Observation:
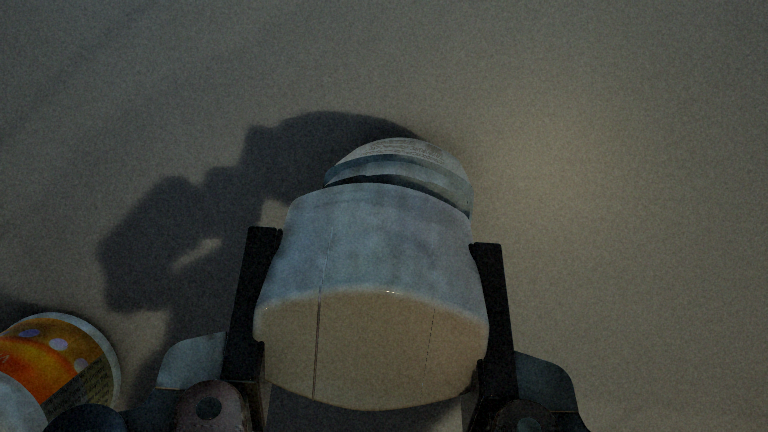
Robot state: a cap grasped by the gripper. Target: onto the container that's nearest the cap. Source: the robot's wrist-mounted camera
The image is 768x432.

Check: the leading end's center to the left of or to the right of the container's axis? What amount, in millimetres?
3.2 mm left
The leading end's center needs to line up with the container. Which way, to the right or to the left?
Right
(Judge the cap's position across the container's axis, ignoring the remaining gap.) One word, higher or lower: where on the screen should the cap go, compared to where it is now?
higher
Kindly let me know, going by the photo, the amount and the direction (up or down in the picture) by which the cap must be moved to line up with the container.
Up, 2.6 mm
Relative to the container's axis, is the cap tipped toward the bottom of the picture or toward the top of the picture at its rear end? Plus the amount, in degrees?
16° down
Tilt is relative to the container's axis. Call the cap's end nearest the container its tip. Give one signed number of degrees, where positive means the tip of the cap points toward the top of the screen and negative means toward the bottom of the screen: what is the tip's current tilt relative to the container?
16
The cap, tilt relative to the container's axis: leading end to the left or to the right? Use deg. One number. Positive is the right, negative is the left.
-3
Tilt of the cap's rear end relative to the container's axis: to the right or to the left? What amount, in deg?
3° right
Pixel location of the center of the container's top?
[391, 223]
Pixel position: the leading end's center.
[377, 238]
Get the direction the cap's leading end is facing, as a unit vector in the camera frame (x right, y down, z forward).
[0.01, -0.45, 0.89]
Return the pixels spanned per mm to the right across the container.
3.9
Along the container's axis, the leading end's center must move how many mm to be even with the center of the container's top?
Unclear when looking along the axis: probably 0 to 13 mm. A look from the side would settle it.
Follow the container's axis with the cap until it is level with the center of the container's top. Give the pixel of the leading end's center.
[379, 232]
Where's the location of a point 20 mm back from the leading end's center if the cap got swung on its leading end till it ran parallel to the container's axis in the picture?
[371, 257]
